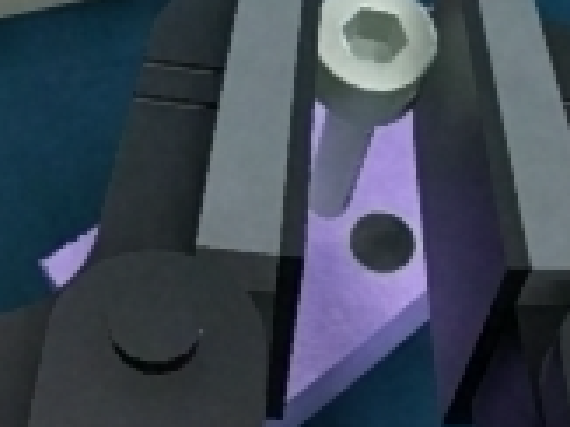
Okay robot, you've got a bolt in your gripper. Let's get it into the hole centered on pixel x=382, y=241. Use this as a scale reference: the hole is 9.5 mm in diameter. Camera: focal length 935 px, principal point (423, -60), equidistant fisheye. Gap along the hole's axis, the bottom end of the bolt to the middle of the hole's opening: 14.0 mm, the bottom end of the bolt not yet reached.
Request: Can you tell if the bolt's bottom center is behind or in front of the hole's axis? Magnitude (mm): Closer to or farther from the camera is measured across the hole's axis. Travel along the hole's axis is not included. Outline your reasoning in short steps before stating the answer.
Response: Bottom at (327, 199), hole at (382, 241)
Gap along the axis ≈ 14.0 mm
Pushed straight in, it lands at (317, 240)
Its miss has a component of 19.6 px toward the viewer
Scale that way ≈ 6.3 px/mm
Offset = 19.6 / 6.3 = 3.1 mm
=> In front, 3.1 mm
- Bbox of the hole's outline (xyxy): [349, 211, 414, 272]
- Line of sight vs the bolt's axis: 22°
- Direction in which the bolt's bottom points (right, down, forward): [-0.19, 0.60, 0.78]
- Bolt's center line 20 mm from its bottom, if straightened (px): (347, 124)
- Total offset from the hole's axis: 9.4 mm
